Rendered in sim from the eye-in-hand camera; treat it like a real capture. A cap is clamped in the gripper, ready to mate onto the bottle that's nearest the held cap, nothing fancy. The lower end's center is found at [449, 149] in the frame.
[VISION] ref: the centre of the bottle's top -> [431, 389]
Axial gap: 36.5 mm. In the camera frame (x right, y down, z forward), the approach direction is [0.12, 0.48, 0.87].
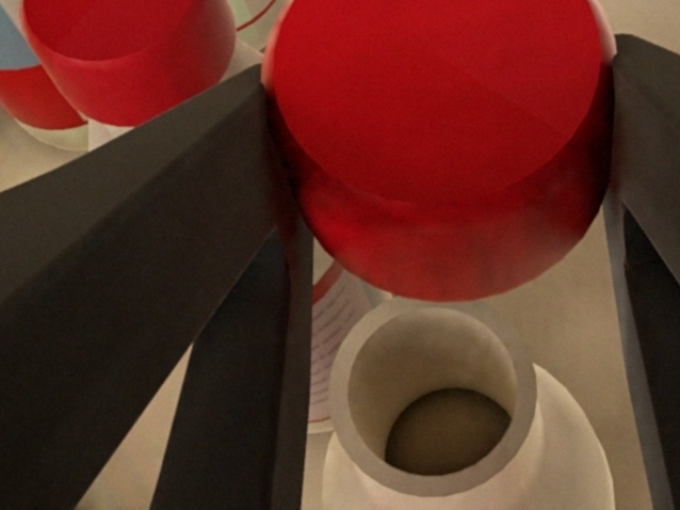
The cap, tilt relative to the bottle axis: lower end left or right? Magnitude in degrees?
left, 1 deg

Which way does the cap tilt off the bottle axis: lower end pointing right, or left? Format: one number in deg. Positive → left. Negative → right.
+1

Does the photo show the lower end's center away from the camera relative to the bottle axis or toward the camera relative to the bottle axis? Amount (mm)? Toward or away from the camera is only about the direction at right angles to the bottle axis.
away, 7 mm

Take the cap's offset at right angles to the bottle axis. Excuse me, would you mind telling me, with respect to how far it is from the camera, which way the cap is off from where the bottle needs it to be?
Too far from the camera
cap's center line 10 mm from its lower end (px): [439, 85]
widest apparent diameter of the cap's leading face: 323 px
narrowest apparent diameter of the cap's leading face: 287 px
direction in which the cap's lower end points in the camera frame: [0.11, 0.49, 0.87]
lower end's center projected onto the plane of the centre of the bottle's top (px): [476, 307]
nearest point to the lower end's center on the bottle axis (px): [387, 253]
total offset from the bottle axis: 10 mm
